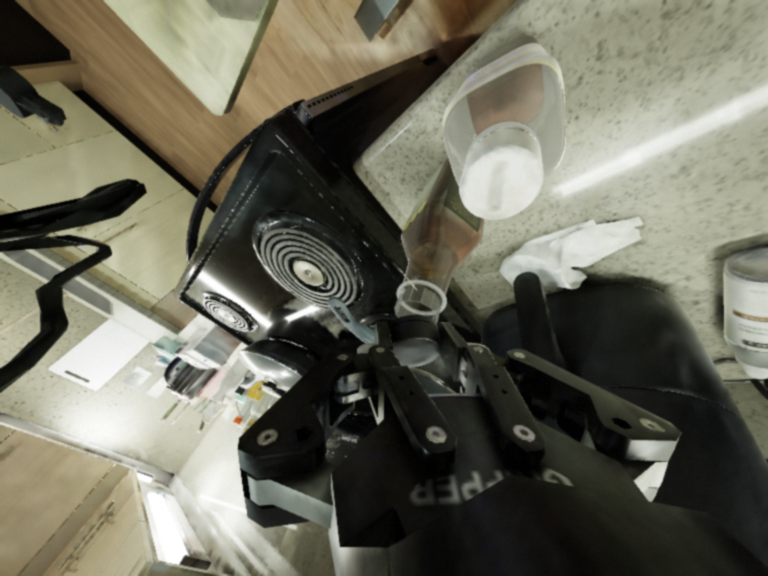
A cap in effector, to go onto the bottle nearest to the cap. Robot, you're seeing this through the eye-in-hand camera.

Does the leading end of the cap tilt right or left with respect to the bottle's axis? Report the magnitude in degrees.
left, 21 deg

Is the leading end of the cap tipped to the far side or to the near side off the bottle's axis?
far side

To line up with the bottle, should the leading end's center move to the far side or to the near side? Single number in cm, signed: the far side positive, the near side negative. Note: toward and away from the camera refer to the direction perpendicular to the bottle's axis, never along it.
-0.25

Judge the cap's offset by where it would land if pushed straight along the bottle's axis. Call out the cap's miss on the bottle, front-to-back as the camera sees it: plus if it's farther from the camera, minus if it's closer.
+2.5 mm
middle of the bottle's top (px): (415, 315)
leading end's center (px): (410, 331)
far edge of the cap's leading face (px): (406, 346)
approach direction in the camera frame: [0.32, -0.70, 0.64]
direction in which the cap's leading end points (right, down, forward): [-0.05, -0.70, 0.71]
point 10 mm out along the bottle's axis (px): (412, 326)

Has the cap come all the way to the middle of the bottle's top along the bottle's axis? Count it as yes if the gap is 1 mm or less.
no
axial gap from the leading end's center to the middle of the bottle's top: 1.31 cm
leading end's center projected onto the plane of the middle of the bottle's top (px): (414, 316)
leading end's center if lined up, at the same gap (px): (411, 329)
